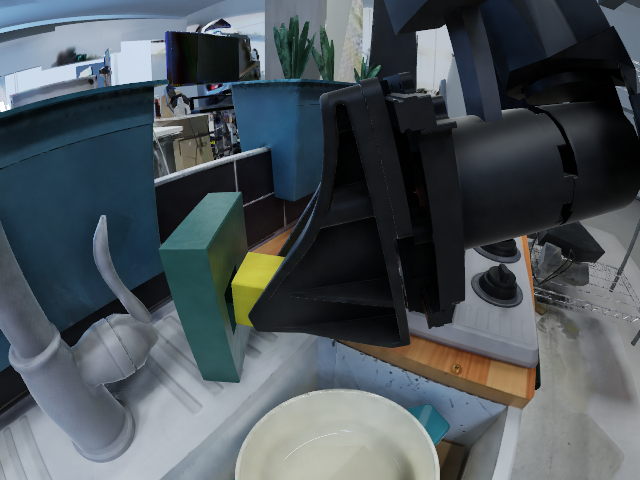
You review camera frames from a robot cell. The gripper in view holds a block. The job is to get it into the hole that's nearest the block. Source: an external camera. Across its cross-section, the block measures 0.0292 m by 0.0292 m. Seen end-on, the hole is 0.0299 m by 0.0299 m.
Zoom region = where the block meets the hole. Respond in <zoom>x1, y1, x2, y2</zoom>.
<zoom>150, 220, 310, 380</zoom>
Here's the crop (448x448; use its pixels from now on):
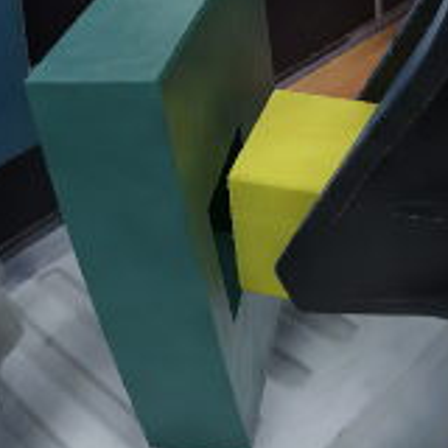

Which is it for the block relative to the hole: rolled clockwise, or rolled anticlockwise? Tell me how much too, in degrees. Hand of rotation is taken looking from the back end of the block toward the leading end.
anticlockwise, 3°

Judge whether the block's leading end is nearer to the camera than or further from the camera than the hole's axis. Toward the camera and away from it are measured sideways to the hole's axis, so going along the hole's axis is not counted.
nearer

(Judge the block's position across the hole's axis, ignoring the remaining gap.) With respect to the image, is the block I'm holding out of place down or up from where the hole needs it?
up

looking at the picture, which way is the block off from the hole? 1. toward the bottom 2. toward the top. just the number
2

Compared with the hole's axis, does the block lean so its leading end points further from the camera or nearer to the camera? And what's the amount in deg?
further, 3°

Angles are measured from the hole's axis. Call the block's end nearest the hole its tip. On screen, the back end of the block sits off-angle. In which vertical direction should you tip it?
Up

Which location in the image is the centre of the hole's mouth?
(235, 222)

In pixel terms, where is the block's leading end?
(256, 188)

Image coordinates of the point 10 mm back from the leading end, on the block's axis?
(304, 196)

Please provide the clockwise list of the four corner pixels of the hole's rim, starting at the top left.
(239, 123), (258, 233), (234, 324), (207, 209)

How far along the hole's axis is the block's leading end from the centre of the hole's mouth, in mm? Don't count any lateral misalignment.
6.1 mm

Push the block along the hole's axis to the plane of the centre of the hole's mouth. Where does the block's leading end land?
(226, 188)

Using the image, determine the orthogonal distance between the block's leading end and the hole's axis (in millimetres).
10.2 mm
